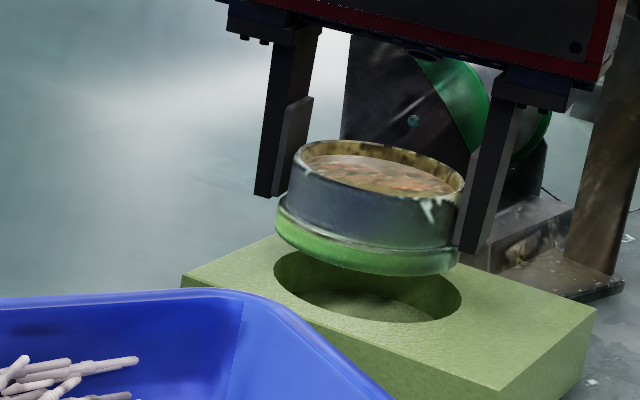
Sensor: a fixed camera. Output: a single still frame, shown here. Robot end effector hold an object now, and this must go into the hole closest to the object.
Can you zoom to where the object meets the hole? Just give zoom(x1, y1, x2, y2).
zoom(200, 60, 540, 400)
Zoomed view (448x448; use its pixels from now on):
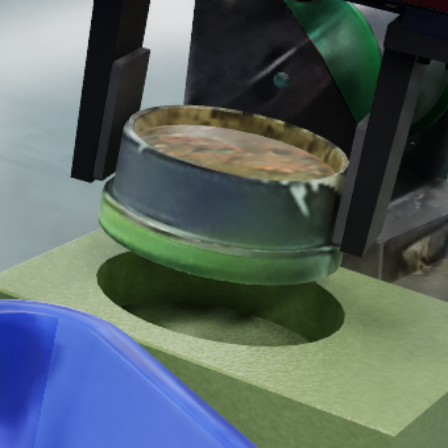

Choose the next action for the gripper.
Move the object 3.4 mm to the right and 8.4 mm toward the viewer. Then slide it straight in.
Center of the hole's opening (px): (220, 293)
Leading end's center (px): (219, 239)
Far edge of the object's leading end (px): (226, 201)
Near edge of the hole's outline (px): (212, 341)
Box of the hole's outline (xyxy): [97, 247, 344, 346]
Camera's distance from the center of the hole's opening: 56.8 cm
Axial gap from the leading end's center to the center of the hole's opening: 13.8 mm
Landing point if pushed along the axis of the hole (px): (211, 282)
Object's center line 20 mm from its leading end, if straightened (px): (230, 176)
